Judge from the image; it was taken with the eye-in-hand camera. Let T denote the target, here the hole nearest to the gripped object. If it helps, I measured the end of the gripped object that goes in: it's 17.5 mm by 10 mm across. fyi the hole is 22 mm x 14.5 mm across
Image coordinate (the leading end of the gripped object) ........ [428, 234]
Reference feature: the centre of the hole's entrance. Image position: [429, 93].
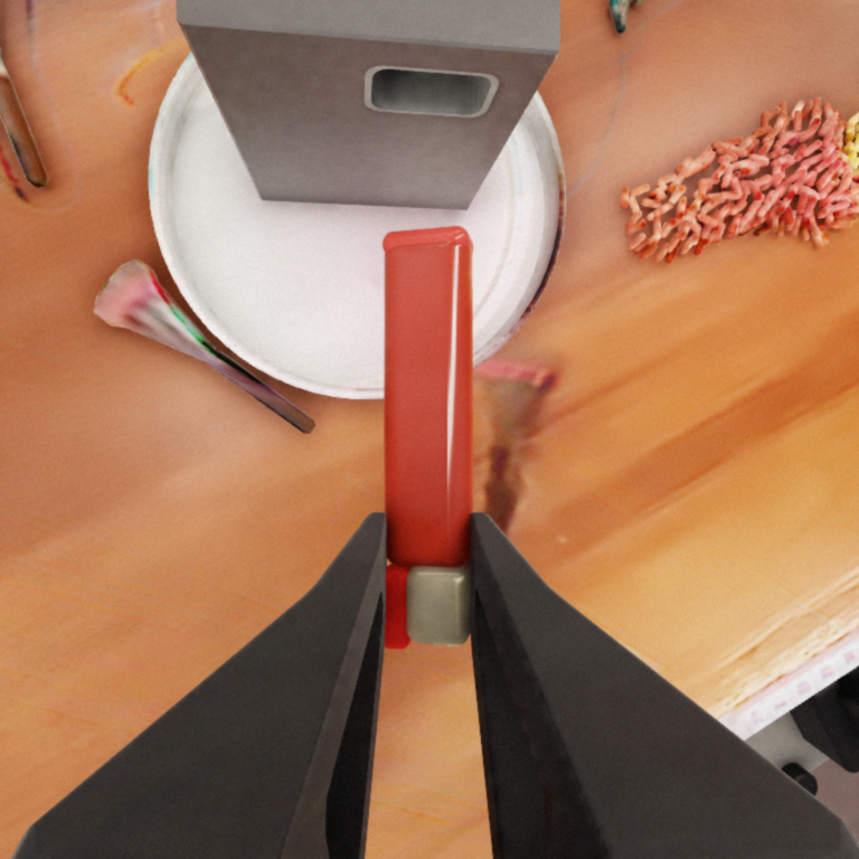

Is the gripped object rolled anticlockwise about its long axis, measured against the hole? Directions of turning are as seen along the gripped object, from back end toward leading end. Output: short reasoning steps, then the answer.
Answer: Across its leading end, its midline runs from [387, 237] to [470, 230]
Matched to the hole, that would run from [385, 232] to [470, 235]
So it's rolled about 21° anticlockwise
Answer: yes
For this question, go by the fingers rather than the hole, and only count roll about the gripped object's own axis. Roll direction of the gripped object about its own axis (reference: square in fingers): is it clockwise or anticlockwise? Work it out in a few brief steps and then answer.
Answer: Across its leading end, its midline runs from [387, 237] to [470, 230]
Square in the fingers, that would run from [385, 233] to [470, 234]
So it's rolled about 15° anticlockwise
Answer: anticlockwise
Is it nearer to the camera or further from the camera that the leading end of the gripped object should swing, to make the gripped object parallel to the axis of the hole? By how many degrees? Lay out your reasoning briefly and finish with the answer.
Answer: If it were straight, the gripped object would be seen about 74° from end-on
It's seen about 70° from end-on
Its back end leans 74 - 70 = 4° nearer to the camera, so its leading end points further from the camera
Answer: nearer, 4°
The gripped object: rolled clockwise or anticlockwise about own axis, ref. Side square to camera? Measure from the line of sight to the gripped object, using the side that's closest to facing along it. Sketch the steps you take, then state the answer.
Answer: Across its leading end, its midline runs from [387, 237] to [470, 230]
Square to the camera, that would run from [385, 234] to [471, 234]
So it's rolled about 14° anticlockwise
Answer: anticlockwise
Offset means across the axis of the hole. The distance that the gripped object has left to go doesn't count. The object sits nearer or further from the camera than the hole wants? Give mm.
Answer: Further, 4.7 mm.
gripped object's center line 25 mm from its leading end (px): [428, 358]
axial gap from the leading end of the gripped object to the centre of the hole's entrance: 25.1 mm
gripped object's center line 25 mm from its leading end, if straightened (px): [427, 359]
